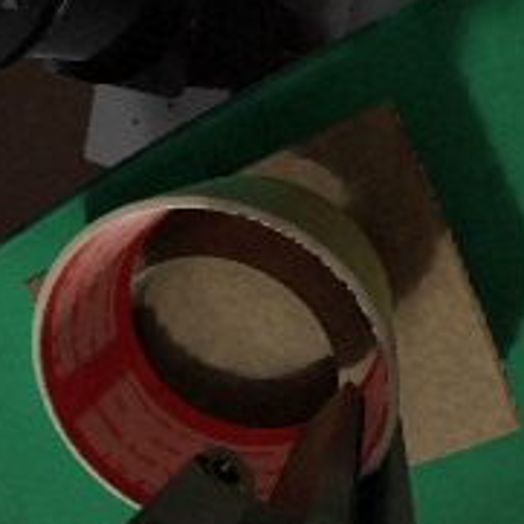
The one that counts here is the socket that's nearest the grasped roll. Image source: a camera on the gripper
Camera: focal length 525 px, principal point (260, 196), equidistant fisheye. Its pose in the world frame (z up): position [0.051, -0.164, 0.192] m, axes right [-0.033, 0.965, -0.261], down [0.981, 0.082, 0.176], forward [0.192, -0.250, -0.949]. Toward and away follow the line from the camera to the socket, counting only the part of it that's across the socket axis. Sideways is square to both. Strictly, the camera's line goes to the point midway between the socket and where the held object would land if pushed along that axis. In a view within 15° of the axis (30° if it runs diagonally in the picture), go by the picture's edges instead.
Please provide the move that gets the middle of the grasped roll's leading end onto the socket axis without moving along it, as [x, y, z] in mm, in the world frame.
[29.3, -15.1, 0.0]

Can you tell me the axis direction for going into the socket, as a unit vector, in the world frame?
[0.00, 0.00, -1.00]

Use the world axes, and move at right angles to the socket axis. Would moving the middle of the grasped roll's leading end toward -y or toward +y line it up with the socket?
-y

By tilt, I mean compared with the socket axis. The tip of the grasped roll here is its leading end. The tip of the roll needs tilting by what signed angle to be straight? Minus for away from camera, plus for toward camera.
+5°

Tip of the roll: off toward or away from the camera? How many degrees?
Away, 5°

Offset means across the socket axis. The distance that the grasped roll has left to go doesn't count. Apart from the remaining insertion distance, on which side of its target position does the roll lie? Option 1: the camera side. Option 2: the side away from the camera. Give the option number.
1

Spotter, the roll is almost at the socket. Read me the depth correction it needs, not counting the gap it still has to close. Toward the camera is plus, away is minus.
-33 mm

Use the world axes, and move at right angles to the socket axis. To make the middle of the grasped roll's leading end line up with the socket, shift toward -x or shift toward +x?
+x
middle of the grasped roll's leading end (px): (250, 315)
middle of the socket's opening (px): (213, 374)
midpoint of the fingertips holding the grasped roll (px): (349, 430)
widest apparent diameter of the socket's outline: 246 px
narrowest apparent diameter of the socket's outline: 199 px
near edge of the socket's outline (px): (280, 283)
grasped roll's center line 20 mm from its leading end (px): (232, 340)
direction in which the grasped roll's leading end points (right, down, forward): [0.20, -0.12, 0.97]
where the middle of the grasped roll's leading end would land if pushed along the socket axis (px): (260, 301)
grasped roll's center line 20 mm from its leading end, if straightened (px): (228, 344)
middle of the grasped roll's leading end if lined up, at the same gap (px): (201, 391)
